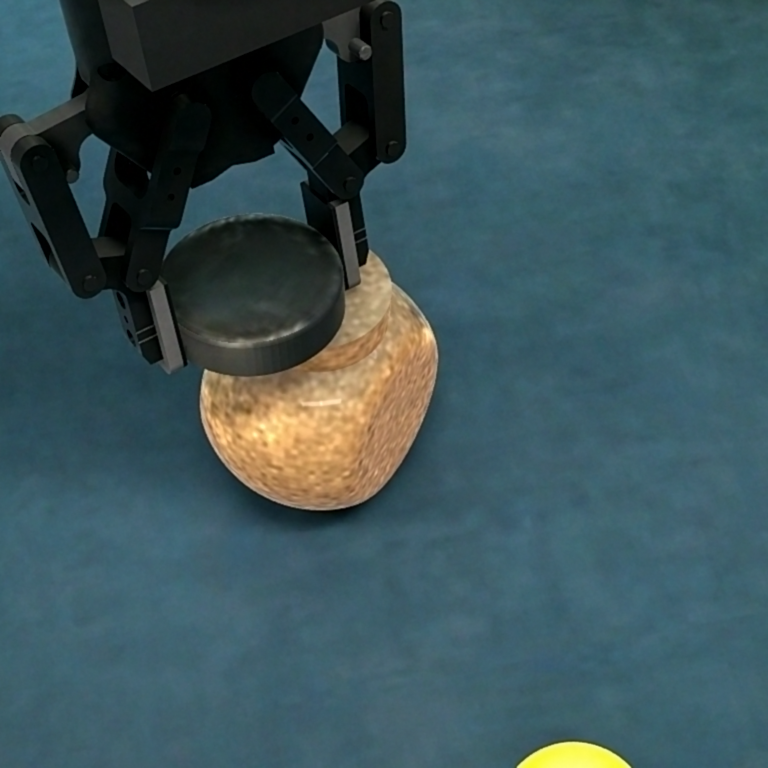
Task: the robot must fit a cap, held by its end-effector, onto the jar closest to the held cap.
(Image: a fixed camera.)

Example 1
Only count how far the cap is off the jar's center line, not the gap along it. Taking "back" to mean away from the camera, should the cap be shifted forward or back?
back
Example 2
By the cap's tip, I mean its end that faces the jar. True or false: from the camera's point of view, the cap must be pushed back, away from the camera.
True
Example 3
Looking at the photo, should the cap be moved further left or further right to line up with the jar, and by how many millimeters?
Further right, 22.5 mm
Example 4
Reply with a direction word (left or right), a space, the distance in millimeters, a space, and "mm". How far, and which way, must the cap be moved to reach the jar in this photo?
right 22.5 mm
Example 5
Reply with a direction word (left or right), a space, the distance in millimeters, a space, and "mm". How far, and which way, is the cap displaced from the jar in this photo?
left 22.5 mm
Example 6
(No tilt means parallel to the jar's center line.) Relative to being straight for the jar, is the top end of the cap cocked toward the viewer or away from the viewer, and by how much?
Away from the viewer, 4°
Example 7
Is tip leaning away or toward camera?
toward
